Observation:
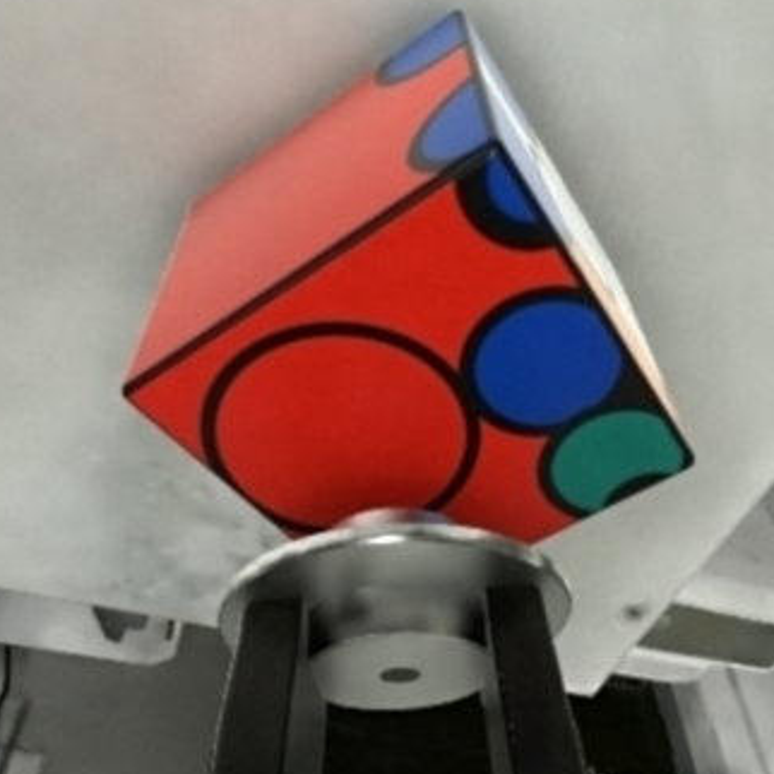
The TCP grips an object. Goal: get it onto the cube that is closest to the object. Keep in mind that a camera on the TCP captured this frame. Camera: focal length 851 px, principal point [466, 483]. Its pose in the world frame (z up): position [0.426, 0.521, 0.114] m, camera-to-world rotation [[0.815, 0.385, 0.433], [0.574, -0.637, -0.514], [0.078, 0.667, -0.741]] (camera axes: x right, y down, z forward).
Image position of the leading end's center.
[395, 546]
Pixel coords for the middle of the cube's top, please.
[427, 434]
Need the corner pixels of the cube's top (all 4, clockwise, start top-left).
[113, 396], [498, 138], [701, 467], [383, 622]
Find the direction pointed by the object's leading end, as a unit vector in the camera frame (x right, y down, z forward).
[-0.08, -0.83, 0.56]
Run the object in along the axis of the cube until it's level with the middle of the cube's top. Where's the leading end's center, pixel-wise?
[394, 496]
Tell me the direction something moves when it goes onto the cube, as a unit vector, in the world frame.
[0.00, 0.00, -1.00]
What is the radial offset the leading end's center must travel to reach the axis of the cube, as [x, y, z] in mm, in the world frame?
[-2.1, 11.9, 0.0]
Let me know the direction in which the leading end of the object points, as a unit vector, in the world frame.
[-0.14, 0.20, -0.97]
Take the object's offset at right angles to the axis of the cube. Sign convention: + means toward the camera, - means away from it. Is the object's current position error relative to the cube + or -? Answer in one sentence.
The error is -.
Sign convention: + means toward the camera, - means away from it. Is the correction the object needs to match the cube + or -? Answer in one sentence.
The correction is +.
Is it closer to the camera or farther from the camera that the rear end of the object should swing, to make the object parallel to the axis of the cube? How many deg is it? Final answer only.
closer, 14.0°
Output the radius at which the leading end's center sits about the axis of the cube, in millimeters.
12.1 mm
